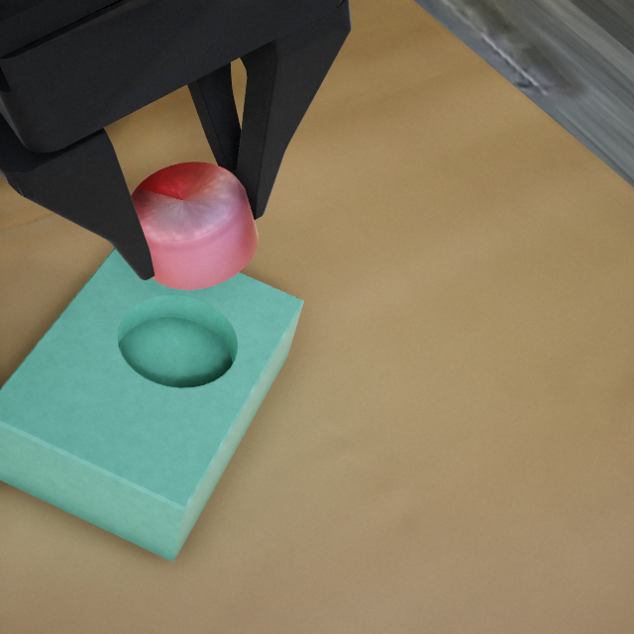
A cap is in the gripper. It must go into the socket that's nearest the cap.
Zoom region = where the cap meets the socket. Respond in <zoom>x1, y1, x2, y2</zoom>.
<zoom>50, 210, 350, 510</zoom>
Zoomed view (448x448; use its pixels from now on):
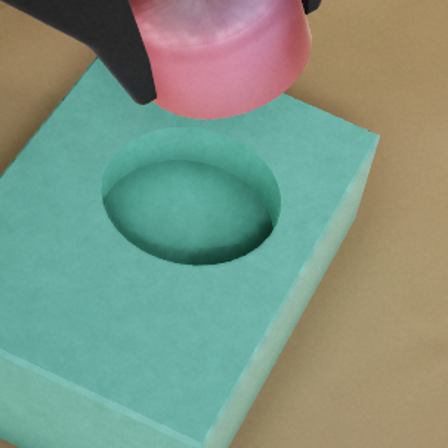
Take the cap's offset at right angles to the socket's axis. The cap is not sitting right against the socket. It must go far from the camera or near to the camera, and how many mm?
Near to the camera, by 11 mm.
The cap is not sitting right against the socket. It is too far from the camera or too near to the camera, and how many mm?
Too far from the camera, by 11 mm.
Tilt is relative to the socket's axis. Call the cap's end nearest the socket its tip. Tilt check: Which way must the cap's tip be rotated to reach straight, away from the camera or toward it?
The tip must be rotated 2.7° toward the camera.
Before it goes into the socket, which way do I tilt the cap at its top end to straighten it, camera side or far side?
Far side
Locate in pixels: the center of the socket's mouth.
(192, 193)
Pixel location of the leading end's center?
(223, 51)
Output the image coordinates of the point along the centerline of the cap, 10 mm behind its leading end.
(210, 13)
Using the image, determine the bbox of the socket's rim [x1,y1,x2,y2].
[101, 127, 280, 265]
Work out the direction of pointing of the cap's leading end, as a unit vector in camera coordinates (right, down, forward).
[0.15, 0.62, 0.77]
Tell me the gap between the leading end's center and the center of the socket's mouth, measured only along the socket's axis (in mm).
28
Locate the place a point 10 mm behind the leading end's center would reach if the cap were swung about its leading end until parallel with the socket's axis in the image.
(230, 12)
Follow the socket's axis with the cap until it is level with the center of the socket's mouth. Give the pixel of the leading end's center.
(206, 152)
